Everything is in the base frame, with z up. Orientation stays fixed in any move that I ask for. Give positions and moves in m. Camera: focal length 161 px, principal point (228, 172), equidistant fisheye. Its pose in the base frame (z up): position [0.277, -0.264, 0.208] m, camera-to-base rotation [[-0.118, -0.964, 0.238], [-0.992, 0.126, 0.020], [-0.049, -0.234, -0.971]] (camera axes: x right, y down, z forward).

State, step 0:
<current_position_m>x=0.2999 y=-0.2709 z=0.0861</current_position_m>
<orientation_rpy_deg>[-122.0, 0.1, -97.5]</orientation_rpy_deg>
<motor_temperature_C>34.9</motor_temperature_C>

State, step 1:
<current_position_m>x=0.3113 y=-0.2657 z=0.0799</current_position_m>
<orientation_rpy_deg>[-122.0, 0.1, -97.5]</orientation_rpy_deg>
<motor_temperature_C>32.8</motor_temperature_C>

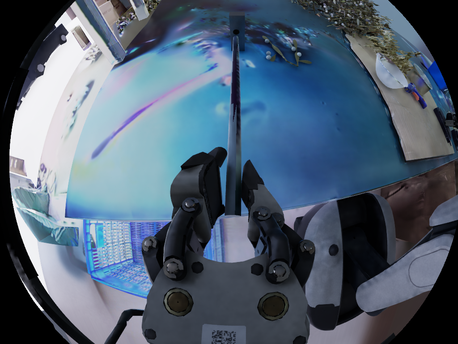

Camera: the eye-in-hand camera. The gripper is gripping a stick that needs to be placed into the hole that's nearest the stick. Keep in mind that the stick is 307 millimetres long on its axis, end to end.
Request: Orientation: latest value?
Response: [-122.0, 0.1, -97.5]
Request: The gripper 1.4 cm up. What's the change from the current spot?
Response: x=0.0000 y=0.0000 z=0.0140
